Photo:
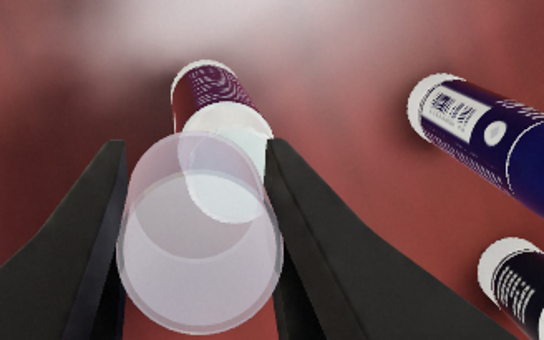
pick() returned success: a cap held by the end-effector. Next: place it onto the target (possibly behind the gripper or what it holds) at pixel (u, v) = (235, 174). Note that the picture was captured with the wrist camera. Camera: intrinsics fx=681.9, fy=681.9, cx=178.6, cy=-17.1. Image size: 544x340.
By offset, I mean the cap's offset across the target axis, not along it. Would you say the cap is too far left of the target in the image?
Yes
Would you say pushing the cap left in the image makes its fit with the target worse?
Yes
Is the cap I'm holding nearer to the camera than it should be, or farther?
It's nearer than it should be.
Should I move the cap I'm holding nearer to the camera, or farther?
I should move it farther.
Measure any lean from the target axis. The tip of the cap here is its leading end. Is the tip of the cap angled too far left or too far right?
Too far right
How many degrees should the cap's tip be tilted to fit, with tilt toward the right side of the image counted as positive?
-2°
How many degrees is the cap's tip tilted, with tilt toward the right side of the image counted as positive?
2°
